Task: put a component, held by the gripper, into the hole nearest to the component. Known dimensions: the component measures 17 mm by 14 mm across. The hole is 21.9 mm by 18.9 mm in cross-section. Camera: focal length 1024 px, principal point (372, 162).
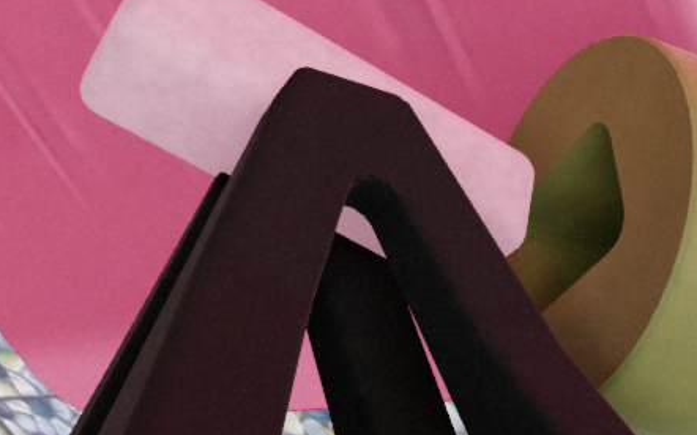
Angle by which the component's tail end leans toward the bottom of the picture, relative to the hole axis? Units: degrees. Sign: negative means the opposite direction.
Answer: -12

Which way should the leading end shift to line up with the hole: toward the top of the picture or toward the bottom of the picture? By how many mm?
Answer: Up, 4 mm

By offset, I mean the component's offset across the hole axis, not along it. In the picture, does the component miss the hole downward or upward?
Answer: It misses downward in the picture.

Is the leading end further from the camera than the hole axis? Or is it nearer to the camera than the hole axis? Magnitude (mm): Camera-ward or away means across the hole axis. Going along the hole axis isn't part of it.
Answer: Nearer, 4 mm

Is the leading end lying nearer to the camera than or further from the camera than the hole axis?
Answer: Nearer

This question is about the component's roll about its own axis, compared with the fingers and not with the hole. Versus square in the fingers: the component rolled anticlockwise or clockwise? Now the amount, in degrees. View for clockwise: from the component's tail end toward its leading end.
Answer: Clockwise, 2 degrees

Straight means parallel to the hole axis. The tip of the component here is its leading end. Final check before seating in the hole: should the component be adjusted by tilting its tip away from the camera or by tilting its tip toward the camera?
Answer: It should be adjusted by tilting its tip 3° away from the camera.

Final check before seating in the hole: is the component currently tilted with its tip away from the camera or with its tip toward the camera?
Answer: It is tilted with its tip 3° toward the camera.

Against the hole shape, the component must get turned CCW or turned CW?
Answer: CCW

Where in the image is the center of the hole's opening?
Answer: (565, 219)

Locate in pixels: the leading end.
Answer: (497, 234)

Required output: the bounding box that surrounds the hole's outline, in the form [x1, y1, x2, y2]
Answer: [516, 123, 623, 315]

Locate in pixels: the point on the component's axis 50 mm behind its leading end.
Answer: (112, 20)

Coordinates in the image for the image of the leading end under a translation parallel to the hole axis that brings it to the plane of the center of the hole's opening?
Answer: (571, 255)
